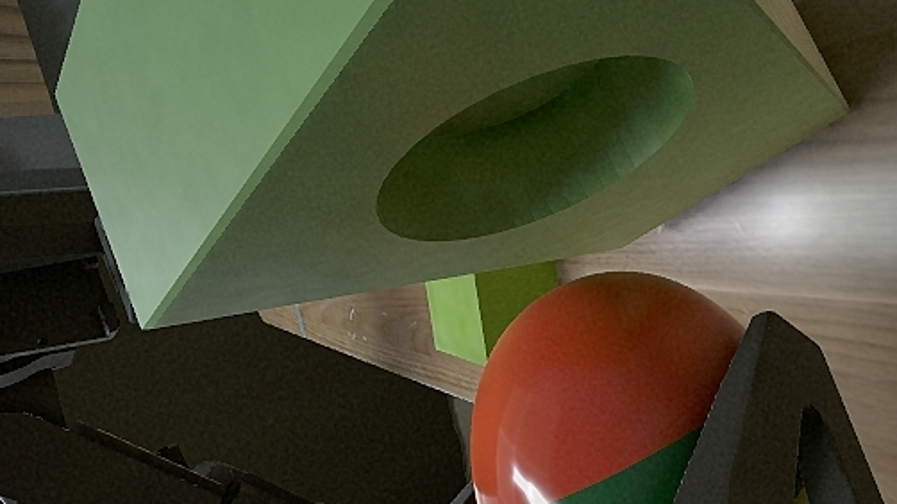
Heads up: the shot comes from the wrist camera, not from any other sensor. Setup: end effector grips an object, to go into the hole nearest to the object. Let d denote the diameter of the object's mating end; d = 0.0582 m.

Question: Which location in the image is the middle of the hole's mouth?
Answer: (546, 167)

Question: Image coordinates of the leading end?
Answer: (562, 286)

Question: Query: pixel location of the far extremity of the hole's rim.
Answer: (562, 210)

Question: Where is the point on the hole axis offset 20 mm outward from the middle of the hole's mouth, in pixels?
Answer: (589, 259)

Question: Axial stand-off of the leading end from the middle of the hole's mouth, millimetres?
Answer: 22.2 mm

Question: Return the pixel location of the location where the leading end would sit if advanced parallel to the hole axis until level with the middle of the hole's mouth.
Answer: (515, 185)

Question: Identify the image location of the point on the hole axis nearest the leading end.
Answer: (594, 270)

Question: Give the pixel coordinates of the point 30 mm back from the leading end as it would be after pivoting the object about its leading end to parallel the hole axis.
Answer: (628, 431)

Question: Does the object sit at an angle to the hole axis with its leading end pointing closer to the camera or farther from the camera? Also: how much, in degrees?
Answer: 0 deg

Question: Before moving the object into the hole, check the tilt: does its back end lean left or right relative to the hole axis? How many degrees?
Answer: right, 1 deg
